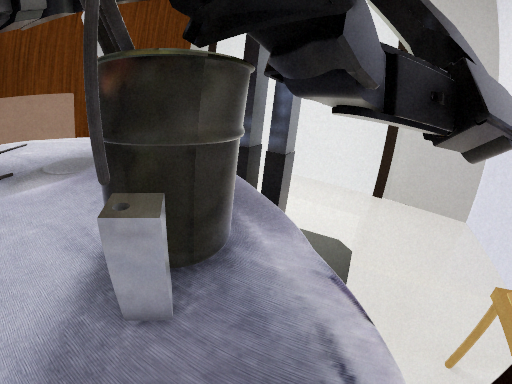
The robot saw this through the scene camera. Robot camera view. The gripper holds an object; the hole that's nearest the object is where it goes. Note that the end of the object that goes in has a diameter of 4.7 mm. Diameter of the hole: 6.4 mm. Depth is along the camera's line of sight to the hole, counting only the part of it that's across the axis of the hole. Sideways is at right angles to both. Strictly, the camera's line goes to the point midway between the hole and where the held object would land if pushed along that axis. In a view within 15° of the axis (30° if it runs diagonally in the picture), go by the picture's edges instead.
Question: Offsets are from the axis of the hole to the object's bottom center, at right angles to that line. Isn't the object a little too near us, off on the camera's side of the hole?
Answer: No
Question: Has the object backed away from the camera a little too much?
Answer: Yes
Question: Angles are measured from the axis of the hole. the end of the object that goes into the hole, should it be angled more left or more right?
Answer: left
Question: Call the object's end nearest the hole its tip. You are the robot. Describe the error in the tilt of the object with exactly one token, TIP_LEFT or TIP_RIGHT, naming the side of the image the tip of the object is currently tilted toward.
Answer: TIP_RIGHT
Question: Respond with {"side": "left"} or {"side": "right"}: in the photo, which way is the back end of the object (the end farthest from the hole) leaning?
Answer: {"side": "left"}
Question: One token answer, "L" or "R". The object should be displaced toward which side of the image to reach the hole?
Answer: R
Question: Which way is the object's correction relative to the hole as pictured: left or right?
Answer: Right
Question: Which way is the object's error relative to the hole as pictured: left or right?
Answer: Left
